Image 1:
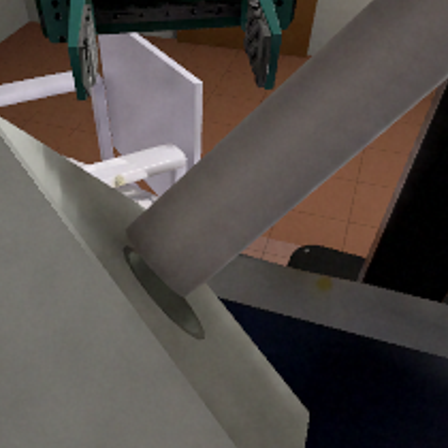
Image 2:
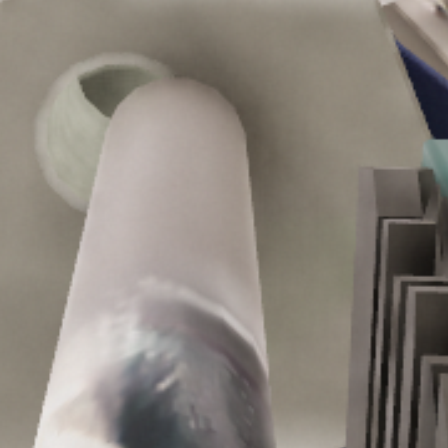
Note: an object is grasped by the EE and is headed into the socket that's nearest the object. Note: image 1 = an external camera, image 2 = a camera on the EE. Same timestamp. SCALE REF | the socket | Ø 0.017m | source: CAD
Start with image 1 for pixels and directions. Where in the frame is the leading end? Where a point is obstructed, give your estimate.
(157, 262)

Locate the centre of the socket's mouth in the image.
(165, 292)

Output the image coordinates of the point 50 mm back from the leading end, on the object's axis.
(405, 42)

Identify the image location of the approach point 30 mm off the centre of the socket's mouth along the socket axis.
(314, 164)

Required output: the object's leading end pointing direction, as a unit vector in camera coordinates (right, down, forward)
[-0.74, 0.63, 0.22]

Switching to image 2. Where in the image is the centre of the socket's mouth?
(120, 137)

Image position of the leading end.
(175, 145)

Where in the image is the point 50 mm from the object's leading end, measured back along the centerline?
(164, 312)

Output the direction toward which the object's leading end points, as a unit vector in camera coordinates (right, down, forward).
[0.02, -0.23, 0.97]

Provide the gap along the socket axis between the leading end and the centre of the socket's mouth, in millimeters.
1.4 mm

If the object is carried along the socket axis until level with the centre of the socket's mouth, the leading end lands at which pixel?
(175, 142)

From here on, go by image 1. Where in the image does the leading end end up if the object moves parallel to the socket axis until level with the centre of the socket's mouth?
(151, 267)

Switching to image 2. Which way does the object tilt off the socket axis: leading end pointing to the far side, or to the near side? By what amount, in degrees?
0°

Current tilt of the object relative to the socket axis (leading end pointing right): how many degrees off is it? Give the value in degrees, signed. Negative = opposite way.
-1
